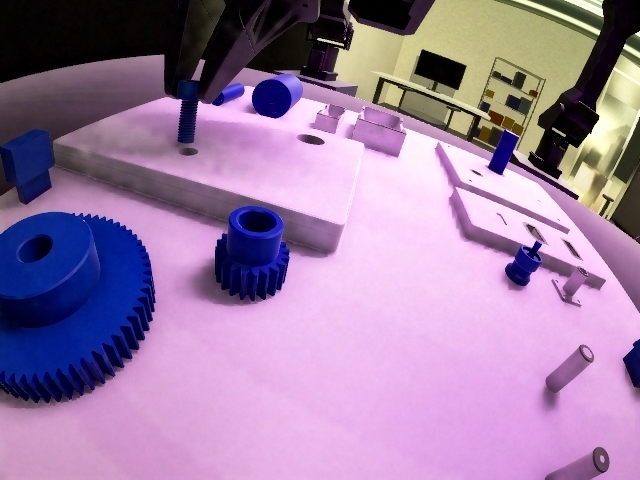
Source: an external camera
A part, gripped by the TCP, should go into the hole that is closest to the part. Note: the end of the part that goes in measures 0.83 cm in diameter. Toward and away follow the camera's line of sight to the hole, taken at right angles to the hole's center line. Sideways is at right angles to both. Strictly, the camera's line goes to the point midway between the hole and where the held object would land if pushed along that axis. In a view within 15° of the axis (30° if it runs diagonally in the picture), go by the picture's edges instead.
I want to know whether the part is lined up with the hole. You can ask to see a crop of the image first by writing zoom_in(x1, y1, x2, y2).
zoom_in(160, 90, 260, 190)
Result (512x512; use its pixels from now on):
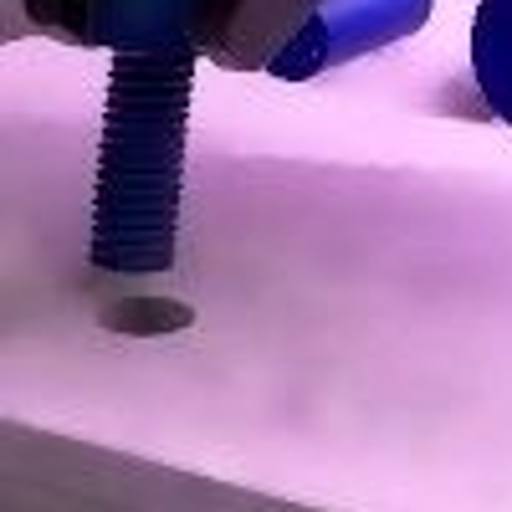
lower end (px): [131, 262]
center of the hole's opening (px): [143, 314]
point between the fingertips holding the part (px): [152, 52]
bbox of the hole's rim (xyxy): [93, 295, 193, 334]
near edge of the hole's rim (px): [143, 334]
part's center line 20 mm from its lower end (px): [156, 48]
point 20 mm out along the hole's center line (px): [158, 93]
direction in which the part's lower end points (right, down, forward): [-0.24, 0.83, 0.51]
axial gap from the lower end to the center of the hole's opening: 1.6 mm
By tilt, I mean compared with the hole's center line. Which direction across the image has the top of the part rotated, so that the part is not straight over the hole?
Right
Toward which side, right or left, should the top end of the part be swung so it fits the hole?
left
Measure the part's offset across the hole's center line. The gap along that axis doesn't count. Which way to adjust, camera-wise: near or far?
Near.
